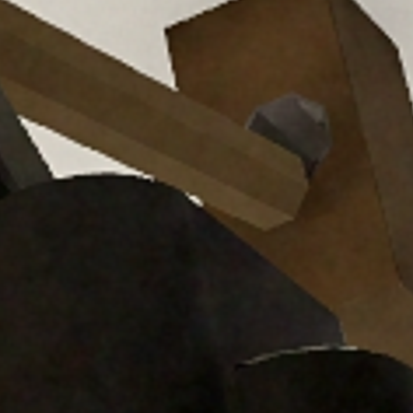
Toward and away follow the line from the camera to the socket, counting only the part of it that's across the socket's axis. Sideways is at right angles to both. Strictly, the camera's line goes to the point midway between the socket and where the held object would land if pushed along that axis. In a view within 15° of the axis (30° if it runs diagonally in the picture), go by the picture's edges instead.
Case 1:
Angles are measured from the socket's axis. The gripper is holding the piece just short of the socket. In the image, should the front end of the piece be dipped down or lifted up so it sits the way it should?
down

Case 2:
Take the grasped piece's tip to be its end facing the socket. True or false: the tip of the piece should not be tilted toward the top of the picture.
True

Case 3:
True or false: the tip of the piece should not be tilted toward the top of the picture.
True

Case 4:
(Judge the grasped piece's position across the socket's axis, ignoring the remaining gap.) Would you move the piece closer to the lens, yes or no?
No

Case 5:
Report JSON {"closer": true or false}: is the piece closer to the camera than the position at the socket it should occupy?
{"closer": true}

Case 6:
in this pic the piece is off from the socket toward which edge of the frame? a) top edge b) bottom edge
b

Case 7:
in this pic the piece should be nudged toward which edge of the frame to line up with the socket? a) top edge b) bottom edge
a

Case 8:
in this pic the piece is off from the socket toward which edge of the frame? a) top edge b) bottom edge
b
